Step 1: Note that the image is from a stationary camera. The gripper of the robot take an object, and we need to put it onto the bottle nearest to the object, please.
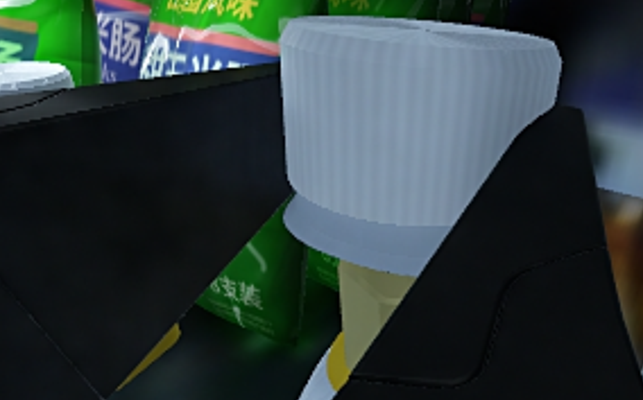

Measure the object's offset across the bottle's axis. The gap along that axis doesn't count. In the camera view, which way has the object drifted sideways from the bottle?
To the left
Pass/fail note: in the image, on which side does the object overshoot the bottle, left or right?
Left
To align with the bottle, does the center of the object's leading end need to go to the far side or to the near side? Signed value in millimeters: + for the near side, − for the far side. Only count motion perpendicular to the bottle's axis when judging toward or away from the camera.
-4.7
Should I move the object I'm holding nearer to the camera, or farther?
I should move it farther.
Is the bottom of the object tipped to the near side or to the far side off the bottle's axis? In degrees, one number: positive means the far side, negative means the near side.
-3
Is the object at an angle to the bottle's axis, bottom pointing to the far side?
No
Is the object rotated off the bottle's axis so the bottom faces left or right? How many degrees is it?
3° left
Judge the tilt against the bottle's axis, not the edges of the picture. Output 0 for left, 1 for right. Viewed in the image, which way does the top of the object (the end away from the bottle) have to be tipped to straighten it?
0
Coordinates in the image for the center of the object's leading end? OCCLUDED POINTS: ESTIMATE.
(414, 209)
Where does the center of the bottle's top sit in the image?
(429, 252)
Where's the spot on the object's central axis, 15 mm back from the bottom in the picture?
(419, 114)
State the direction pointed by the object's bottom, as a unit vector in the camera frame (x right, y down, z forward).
[-0.09, 0.91, 0.41]
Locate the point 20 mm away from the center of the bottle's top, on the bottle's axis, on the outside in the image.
(432, 145)
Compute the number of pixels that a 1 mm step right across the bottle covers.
5.7
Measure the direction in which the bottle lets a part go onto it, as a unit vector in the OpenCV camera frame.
[-0.04, 0.88, 0.47]
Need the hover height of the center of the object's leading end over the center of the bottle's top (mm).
11.1
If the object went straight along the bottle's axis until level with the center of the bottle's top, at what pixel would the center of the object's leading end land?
(413, 268)
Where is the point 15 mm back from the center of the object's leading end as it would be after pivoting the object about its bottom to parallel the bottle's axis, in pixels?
(414, 115)
